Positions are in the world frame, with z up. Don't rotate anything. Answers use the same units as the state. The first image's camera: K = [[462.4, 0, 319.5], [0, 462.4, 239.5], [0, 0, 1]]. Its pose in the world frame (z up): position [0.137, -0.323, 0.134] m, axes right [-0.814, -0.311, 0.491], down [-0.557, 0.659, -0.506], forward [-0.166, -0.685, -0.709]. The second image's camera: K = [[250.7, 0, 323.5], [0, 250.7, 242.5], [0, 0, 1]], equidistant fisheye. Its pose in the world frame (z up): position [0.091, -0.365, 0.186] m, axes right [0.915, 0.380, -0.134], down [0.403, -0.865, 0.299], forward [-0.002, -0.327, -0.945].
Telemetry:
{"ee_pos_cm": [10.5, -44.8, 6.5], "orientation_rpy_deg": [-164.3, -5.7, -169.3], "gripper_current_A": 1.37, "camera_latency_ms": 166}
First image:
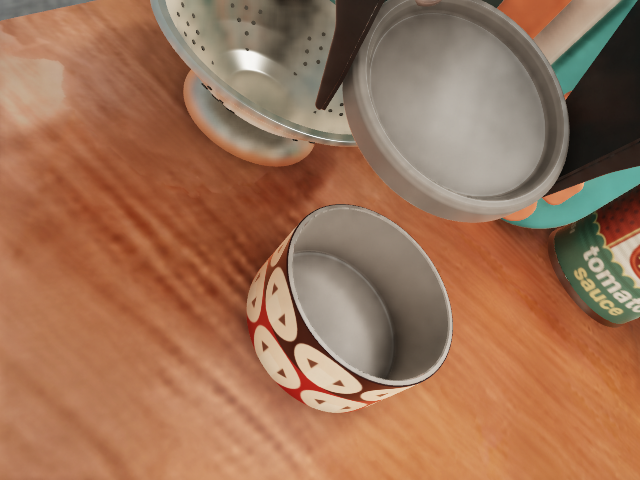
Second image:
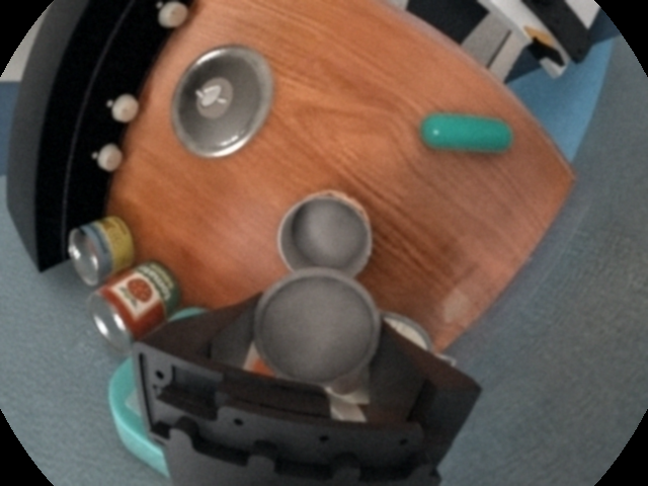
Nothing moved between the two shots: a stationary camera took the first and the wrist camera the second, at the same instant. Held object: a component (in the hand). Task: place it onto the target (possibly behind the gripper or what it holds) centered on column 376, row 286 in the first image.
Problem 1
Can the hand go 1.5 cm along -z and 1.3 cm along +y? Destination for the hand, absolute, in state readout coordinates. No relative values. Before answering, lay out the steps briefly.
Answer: Now at [10.5, -44.8, 6.5]
Move by [0.0, 1.3, -1.5]
x: 10.5 + 0.0 = 10.5
y: -44.8 + 1.3 = -43.5
z: 6.5 - 1.5 = 5.0
Final answer: [10.5, -43.5, 5.0]
